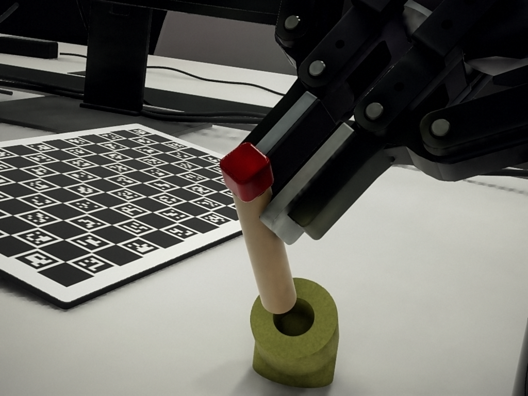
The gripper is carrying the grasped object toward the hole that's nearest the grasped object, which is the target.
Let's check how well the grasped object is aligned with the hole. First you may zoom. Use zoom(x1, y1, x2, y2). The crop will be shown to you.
zoom(190, 216, 370, 396)
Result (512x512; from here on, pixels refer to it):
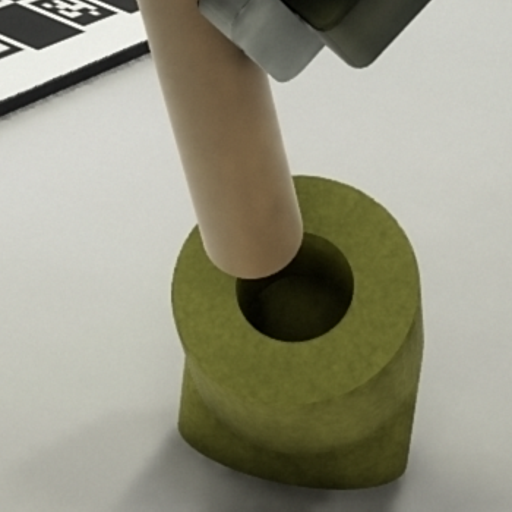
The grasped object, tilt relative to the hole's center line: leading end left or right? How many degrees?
Right, 1°
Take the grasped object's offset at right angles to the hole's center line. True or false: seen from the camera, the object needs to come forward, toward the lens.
False
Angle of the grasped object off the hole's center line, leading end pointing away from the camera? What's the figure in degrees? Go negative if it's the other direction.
0
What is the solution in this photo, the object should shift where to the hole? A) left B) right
B
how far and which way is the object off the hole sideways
4.0 mm left
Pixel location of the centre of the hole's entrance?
(294, 286)
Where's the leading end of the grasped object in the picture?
(252, 231)
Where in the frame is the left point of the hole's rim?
(236, 298)
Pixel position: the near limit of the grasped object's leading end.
(261, 277)
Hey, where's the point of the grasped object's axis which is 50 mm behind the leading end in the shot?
(201, 31)
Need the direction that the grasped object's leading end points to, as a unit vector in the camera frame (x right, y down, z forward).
[0.13, 0.54, 0.83]
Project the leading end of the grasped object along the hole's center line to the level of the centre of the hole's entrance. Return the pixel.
(268, 302)
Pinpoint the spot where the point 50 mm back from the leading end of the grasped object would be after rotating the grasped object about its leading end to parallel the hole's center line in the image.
(208, 33)
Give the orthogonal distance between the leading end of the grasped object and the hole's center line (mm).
4.3 mm
